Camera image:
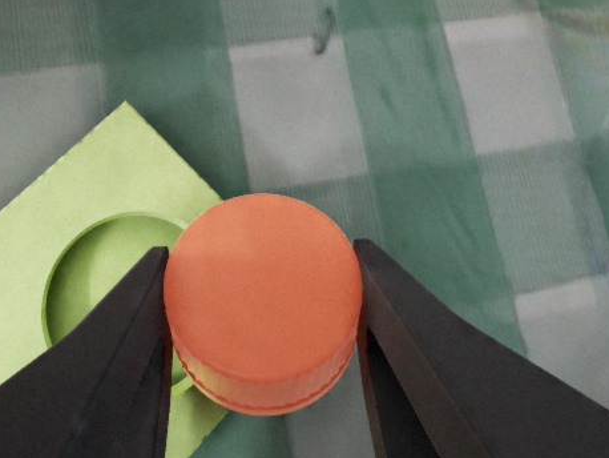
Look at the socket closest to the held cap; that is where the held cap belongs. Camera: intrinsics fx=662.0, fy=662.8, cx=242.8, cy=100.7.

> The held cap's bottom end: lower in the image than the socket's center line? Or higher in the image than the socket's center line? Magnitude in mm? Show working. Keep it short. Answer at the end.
Leading end at x=263, y=316, socket at x=138, y=305
Gap along the axis ≈ 8.8 mm
Pushed straight in, it lands at x=252, y=313
Its miss has a component of 9.4 px toward the bottom of the picture
Scale that way ≈ 5.57 px/mm
Offset = 9.4 / 5.57 = 1.7 mm
Answer: 1.7 mm lower

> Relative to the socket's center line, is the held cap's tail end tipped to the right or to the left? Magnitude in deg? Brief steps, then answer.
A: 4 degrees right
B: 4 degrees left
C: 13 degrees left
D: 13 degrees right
Leading end at x=263, y=316
10 mm back along its center line: x=262, y=293
If it were straight, that would be at x=277, y=319
The difference has a component of 12.9 px to the left
At about 5.87 px/mm, that's 12.9 / 5.87 = 2.2 mm
Its tail end leans asin(2.2 / 10) = 13° that way, so its leading end points to the right
Answer: C

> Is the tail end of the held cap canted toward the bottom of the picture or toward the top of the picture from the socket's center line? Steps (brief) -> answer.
Leading end at x=263, y=316
10 mm back along its center line: x=262, y=293
If it were straight, that would be at x=277, y=319
The difference has a component of 25.8 px toward the top of the picture
At about 6.33 px/mm, that's 25.8 / 6.33 = 4.1 mm
Its tail end leans asin(4.1 / 10) = 24° that way, so its leading end points toward the bottom of the picture
Answer: up

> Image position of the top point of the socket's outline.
x=142, y=210

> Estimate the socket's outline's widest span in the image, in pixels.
199

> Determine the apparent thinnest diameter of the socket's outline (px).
186

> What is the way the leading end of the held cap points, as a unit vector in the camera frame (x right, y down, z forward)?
[0.04, 0.63, 0.78]
